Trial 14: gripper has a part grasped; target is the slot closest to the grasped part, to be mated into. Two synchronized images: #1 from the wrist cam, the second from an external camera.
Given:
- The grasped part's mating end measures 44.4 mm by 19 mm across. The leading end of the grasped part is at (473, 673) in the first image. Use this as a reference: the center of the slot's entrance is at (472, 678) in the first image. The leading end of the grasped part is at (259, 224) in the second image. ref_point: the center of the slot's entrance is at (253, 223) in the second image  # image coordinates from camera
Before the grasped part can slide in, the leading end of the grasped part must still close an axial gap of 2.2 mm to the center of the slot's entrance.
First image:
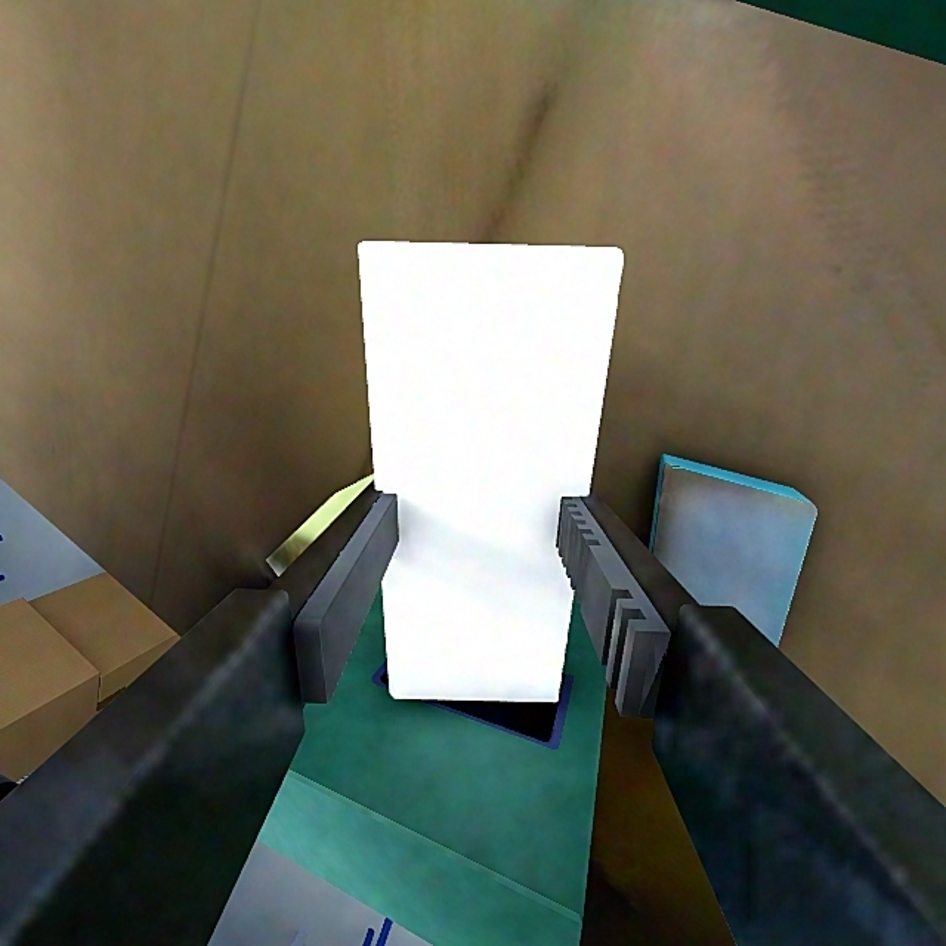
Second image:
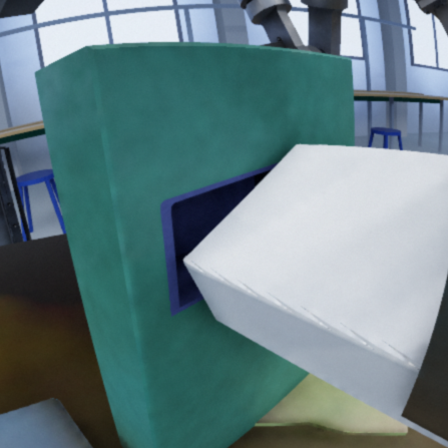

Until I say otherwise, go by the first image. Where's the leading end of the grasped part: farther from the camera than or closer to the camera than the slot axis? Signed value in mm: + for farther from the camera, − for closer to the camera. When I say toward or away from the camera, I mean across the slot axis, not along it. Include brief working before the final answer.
The first image: leading end at (473, 673), slot at (472, 678)
The second image: leading end at (259, 224), slot at (253, 223)
Let g be the gap along the axis, d the offset away from the first image's camera, and s the offset to the right in the first image
s ≈ 0.3 mm
In the first image it looks 1.2 mm out along the axis: 0.74 g + 0.68 d = 1.2
In the second image it looks -0.1 mm across the axis (down is positive): 0.66 d + 0.75 s = -0.1
Solving: g = 2.1 mm, d = -0.5 mm
Final answer: -0.5
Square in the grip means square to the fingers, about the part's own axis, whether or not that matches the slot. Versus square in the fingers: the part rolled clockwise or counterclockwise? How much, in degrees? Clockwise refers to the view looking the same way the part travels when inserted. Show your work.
Across its leading end, its midline runs from (396, 672) to (551, 674)
Square in the fingers, that would run from (396, 671) to (551, 676)
So it's rolled about 1° counterclockwise
Final answer: 1° counterclockwise
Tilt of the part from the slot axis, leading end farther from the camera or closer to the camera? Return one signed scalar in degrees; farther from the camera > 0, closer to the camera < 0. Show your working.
Leading end at (473, 673)
50 mm back along its center line: (478, 514)
If it were straight, that would be at (479, 507)
The difference has a component of 6.5 px closer to the camera
At about 1.45 px/mm, that's 6.5 / 1.45 = 4.5 mm
Its rear end leans asin(4.5 / 50) = 5° that way, so its leading end points farther from the camera
Final answer: 5
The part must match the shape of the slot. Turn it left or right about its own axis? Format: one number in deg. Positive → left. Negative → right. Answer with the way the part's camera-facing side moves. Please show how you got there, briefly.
Across its leading end, its midline runs from (396, 672) to (551, 674)
Matched to the slot, that would run from (406, 650) to (551, 700)
So it's rolled about 22° right
Final answer: 22
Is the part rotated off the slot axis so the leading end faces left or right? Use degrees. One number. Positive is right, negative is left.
0
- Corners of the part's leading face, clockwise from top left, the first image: (401, 647), (545, 649), (558, 704), (389, 702)
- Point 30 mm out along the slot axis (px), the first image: (475, 585)
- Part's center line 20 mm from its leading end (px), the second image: (334, 243)
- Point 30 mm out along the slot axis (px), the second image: (369, 262)
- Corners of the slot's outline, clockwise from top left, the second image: (170, 204), (305, 158), (303, 235), (179, 307)
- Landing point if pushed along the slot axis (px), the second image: (252, 222)
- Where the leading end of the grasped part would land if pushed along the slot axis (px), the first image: (473, 680)
